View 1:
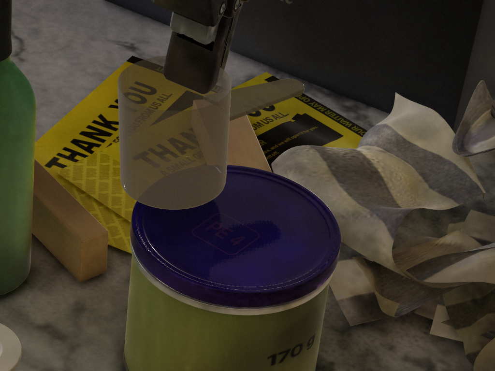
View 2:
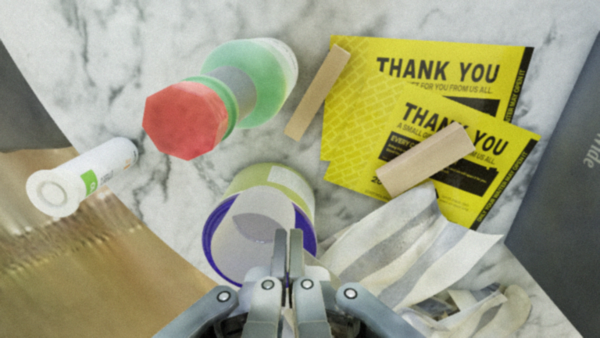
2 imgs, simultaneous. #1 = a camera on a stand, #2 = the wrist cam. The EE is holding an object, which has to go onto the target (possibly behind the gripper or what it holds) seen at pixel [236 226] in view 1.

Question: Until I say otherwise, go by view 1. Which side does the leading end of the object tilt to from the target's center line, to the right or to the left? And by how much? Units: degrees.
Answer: 5° right

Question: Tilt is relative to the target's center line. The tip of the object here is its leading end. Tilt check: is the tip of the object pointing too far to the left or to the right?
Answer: right

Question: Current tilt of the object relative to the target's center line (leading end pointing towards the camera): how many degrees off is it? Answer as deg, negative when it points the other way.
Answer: 3

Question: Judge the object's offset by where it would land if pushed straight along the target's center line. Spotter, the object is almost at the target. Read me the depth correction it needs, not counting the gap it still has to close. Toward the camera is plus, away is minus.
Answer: +16.2 mm

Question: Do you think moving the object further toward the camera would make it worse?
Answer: No
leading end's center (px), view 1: (173, 183)
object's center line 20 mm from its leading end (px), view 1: (173, 141)
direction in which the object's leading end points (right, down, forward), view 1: [-0.03, 0.85, 0.53]
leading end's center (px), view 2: (263, 214)
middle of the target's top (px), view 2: (258, 246)
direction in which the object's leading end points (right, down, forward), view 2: [0.03, -0.29, 0.96]
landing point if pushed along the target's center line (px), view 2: (265, 209)
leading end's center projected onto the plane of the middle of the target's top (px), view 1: (171, 195)

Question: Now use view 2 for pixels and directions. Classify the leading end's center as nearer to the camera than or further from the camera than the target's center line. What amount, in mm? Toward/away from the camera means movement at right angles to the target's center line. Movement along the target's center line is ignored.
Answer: 32.2 mm nearer

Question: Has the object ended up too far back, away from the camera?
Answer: No
